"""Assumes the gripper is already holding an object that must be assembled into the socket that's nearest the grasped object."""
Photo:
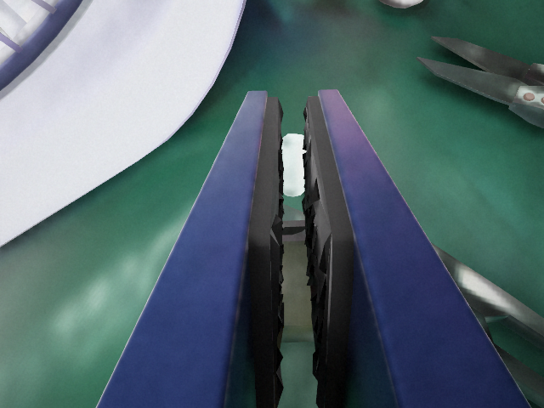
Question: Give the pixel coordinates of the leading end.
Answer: (294, 195)
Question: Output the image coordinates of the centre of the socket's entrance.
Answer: (293, 230)
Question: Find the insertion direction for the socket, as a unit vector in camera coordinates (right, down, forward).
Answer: [0.03, 0.89, 0.45]
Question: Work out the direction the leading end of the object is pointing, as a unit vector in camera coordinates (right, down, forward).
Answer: [0.02, 0.88, 0.47]
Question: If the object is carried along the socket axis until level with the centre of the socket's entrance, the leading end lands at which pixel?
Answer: (294, 226)
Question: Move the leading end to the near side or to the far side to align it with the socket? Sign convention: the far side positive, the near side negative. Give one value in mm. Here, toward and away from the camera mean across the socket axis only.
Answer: -2
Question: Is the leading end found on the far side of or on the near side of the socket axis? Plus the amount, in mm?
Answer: Far side, 2 mm
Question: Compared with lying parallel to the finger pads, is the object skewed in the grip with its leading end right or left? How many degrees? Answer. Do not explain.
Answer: 0°
